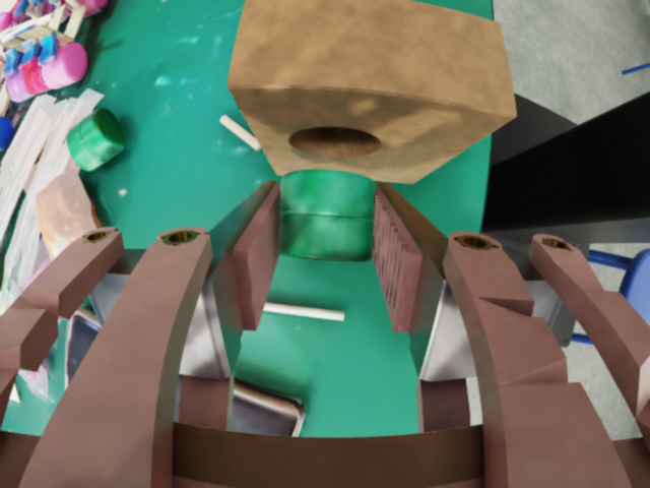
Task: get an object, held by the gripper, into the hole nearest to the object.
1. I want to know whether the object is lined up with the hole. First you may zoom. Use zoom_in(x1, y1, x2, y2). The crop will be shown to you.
zoom_in(200, 80, 440, 320)
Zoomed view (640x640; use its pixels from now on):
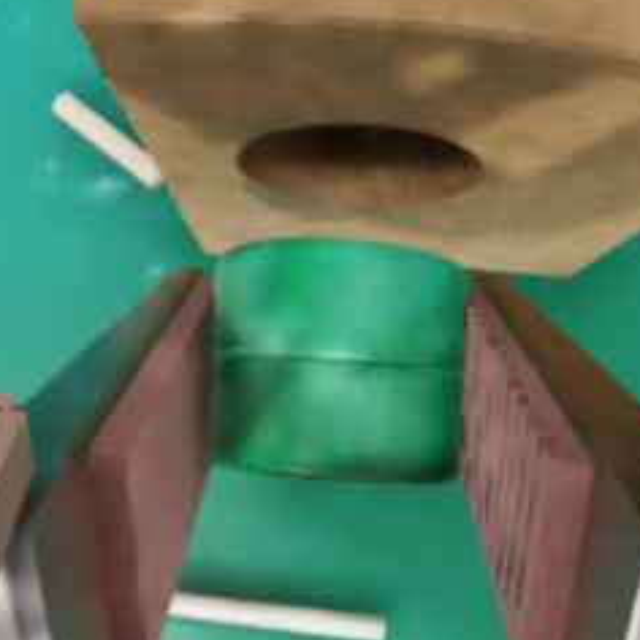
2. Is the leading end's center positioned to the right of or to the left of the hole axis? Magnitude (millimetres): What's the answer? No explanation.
left, 1.5 mm
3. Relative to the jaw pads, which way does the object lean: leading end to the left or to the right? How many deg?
right, 3°
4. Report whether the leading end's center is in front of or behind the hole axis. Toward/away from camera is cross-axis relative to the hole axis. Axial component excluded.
in front
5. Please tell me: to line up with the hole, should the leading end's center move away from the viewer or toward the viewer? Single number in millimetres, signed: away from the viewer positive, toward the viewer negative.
5.6
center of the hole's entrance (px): (360, 169)
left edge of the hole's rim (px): (236, 164)
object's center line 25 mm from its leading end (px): (329, 463)
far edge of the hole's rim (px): (357, 203)
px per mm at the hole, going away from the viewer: 2.4
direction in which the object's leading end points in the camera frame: [0.07, -1.00, -0.01]
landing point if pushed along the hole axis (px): (349, 154)
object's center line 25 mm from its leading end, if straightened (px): (333, 463)
